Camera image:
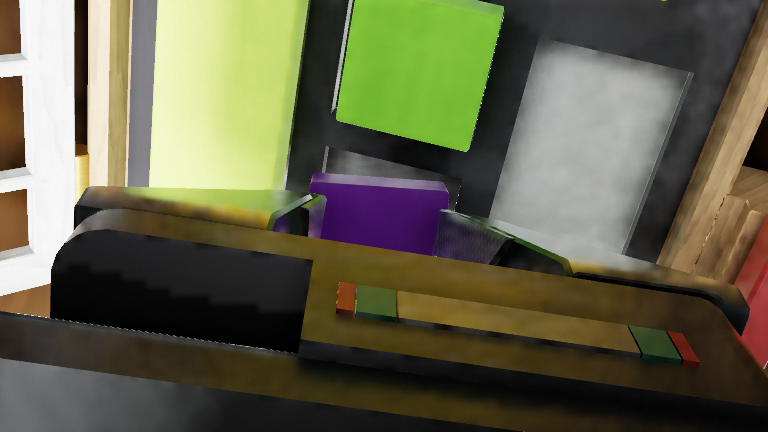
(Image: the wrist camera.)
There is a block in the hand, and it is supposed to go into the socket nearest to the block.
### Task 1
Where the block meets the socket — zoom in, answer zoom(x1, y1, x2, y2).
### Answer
zoom(280, 10, 600, 330)
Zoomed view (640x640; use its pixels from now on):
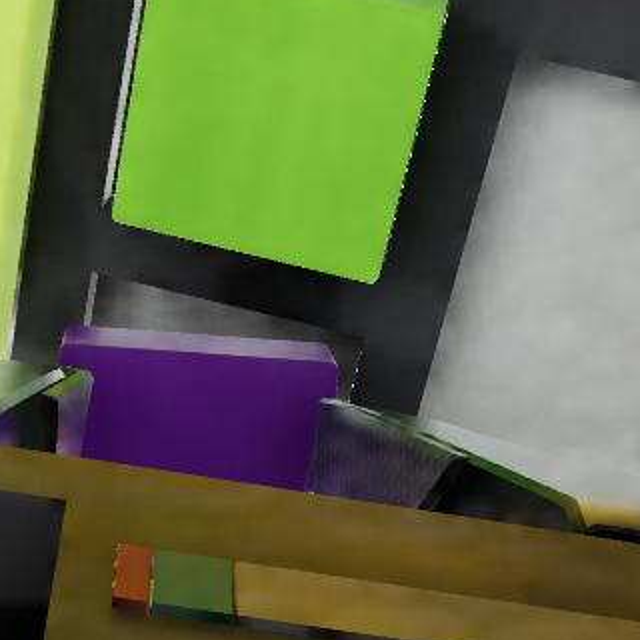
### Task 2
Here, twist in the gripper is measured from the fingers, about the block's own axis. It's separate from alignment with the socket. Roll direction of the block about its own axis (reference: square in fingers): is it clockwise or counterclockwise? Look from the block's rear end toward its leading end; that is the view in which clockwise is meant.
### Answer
counterclockwise
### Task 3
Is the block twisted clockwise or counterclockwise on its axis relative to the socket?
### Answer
counterclockwise
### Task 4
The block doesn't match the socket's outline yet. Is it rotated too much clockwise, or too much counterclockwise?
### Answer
It's rotated too much counterclockwise.
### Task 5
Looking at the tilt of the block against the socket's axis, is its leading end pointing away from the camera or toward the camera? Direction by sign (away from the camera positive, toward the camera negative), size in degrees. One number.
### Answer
18
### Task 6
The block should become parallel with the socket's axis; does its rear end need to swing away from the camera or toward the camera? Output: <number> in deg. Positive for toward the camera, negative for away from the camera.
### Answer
-18
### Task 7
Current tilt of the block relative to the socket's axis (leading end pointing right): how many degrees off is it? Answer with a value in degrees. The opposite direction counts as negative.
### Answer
-6
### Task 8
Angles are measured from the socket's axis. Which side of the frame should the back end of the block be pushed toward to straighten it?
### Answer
Left
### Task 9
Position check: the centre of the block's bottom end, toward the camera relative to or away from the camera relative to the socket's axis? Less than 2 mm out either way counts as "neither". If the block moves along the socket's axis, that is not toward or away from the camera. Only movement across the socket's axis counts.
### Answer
neither
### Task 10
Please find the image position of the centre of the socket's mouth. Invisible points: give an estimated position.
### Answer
(203, 424)
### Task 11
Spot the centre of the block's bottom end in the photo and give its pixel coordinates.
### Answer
(187, 460)
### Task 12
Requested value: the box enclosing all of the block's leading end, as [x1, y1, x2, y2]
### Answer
[50, 323, 329, 591]
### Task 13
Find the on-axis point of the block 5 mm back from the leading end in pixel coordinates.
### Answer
(188, 472)
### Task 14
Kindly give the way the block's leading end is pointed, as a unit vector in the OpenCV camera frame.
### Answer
[-0.03, -0.23, 0.97]
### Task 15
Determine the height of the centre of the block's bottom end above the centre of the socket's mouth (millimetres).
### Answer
8.8 mm
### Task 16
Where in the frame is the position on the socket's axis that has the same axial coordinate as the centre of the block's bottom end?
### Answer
(188, 463)
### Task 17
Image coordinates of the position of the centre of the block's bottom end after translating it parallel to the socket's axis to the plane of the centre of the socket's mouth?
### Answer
(202, 420)
